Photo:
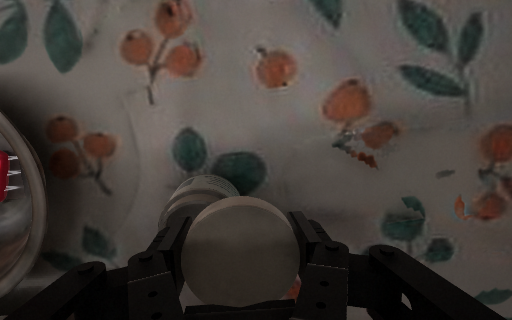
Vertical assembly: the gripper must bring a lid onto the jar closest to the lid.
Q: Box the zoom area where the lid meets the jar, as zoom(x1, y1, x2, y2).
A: zoom(60, 40, 340, 320)
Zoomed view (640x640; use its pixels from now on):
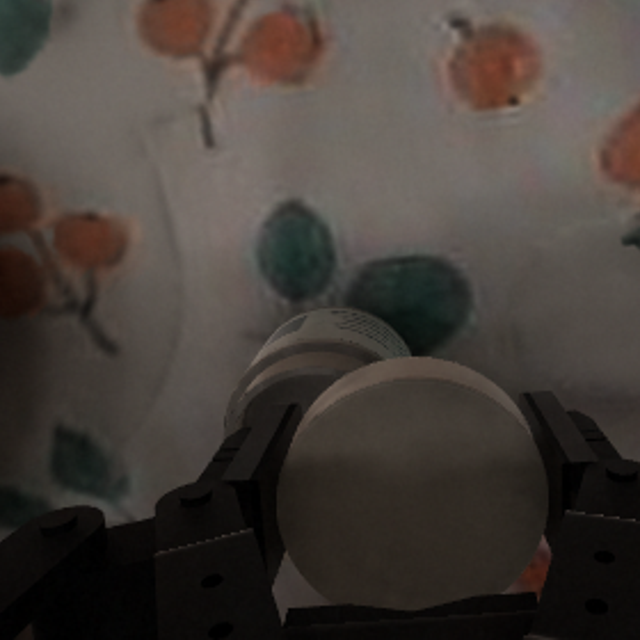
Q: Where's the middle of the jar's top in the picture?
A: (315, 454)
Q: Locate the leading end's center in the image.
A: (413, 475)
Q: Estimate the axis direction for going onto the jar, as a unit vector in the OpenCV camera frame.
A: [-0.05, -0.19, 0.98]
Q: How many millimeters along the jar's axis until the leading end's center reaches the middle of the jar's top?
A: 19.5 mm
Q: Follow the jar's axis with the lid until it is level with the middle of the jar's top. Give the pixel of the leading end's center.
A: (413, 435)
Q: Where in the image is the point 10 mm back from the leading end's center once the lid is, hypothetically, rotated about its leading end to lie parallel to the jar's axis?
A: (414, 501)
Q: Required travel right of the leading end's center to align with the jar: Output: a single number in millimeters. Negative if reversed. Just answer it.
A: -21.6
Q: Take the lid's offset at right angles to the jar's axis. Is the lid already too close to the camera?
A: Yes
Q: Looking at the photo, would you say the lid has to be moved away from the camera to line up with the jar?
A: Yes
